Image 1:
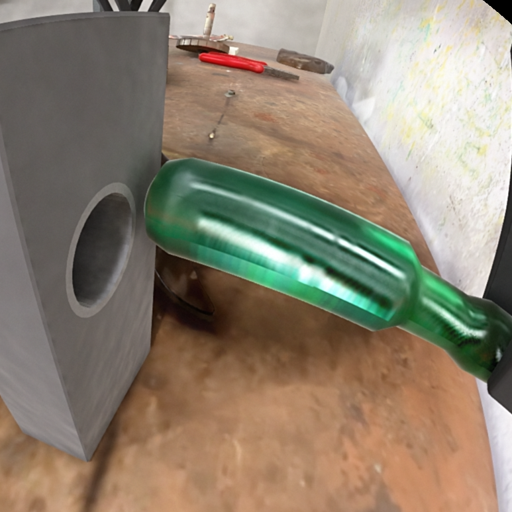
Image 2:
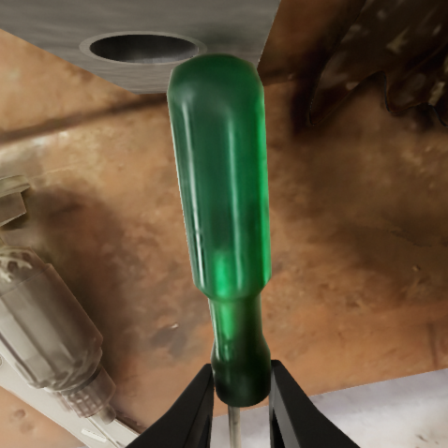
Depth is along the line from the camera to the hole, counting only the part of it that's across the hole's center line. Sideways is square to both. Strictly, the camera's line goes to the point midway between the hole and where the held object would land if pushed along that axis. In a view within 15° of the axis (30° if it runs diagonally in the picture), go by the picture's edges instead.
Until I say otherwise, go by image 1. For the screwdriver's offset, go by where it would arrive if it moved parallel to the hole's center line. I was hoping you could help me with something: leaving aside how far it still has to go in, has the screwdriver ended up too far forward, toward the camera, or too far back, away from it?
back
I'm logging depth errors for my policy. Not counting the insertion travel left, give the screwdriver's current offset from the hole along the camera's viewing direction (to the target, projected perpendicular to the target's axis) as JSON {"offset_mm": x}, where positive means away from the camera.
{"offset_mm": 10.1}
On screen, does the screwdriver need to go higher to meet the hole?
No
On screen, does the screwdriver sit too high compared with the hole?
Yes
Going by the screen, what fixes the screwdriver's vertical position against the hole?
Bring it lower
